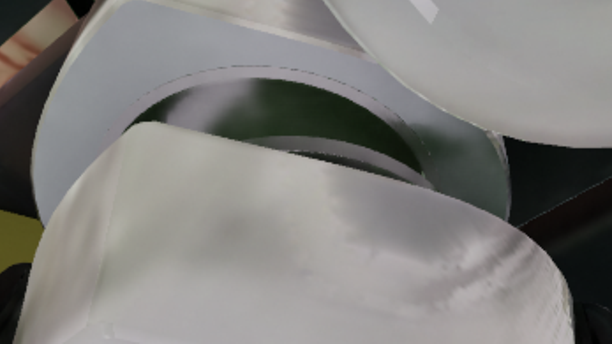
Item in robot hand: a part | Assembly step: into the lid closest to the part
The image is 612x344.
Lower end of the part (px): (300, 248)
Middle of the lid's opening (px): (265, 207)
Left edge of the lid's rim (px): (103, 190)
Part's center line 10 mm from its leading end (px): (294, 326)
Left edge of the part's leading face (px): (141, 231)
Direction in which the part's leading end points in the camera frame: [0.08, -0.63, 0.77]
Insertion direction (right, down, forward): [0.08, -0.57, 0.82]
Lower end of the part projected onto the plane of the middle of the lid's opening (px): (304, 208)
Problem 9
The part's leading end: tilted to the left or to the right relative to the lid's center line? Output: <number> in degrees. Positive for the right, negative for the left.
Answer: -0.4
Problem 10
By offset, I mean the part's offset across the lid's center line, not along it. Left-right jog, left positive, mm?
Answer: 4 mm
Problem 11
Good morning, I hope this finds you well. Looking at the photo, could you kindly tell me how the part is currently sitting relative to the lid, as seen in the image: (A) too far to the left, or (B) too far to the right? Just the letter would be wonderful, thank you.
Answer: B
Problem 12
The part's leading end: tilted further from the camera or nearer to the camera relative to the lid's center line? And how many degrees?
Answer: Nearer, 4.5 deg
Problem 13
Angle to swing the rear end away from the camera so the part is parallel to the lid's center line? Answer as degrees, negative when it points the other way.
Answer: -4.5
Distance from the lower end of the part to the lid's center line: 4 mm
